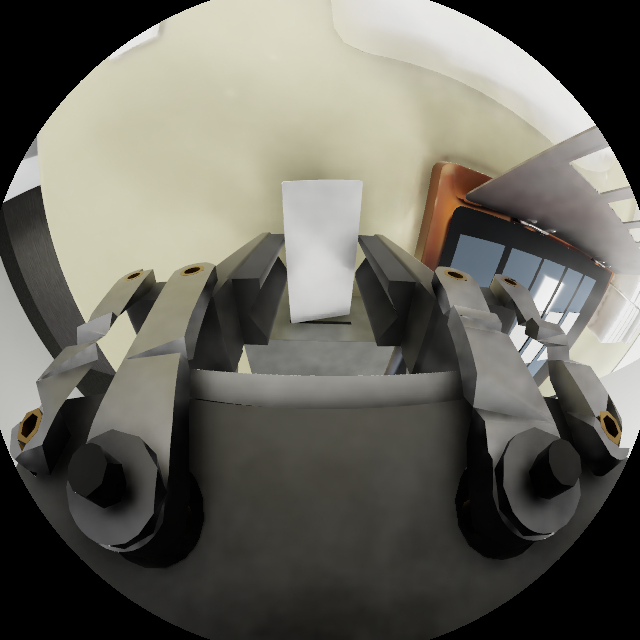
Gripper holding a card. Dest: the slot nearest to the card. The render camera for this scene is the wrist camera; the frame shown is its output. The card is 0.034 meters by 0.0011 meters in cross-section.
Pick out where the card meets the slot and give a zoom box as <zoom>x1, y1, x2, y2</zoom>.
<zoom>200, 110, 430, 340</zoom>
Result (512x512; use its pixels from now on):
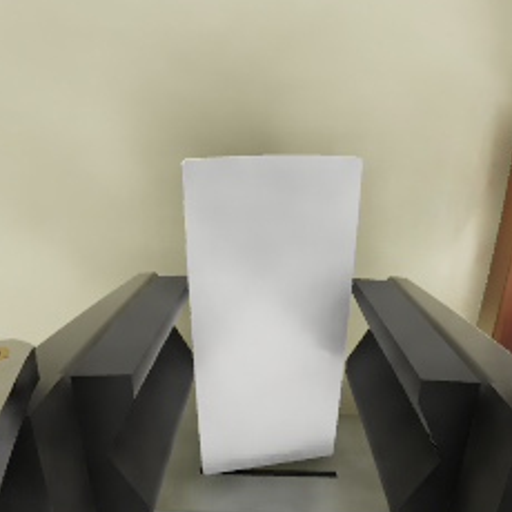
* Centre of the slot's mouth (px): (268, 472)
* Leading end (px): (269, 463)
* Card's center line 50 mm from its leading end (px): (273, 275)
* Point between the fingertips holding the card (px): (271, 324)
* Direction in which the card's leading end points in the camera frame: [-0.01, 0.75, 0.66]
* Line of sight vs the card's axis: 49°
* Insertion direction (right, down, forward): [-0.04, 0.77, 0.63]
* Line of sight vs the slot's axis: 50°
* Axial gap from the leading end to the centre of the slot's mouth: 2 mm
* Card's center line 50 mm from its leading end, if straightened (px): (279, 272)
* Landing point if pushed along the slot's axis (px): (268, 469)
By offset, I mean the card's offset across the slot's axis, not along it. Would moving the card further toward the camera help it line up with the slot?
Yes
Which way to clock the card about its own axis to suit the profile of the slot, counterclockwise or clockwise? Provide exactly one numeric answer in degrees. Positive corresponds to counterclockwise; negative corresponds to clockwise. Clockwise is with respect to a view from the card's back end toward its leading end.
-14
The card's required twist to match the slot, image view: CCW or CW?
CW
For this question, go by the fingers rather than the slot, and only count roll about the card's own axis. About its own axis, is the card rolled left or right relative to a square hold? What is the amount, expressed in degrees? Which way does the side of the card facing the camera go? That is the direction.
Right, 14°
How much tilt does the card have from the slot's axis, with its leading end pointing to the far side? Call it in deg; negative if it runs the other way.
2
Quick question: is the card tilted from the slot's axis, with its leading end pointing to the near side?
No
